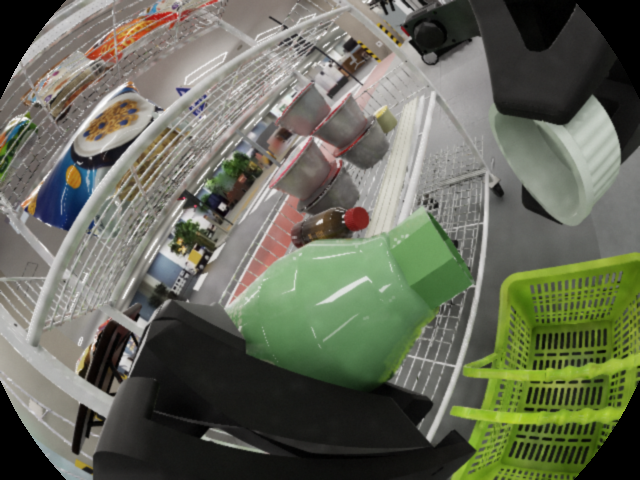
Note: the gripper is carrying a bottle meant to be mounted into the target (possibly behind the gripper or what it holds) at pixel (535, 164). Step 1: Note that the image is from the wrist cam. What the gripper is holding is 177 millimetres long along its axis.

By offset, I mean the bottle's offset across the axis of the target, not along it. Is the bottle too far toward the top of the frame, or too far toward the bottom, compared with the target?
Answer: Too far toward the bottom
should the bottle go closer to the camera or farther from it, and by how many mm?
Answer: closer to the camera, 13.3 mm
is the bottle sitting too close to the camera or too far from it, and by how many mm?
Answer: too far from the camera, 13.3 mm
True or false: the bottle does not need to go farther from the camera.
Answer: True
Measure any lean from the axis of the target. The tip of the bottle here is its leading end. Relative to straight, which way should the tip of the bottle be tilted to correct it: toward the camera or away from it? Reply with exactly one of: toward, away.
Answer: away
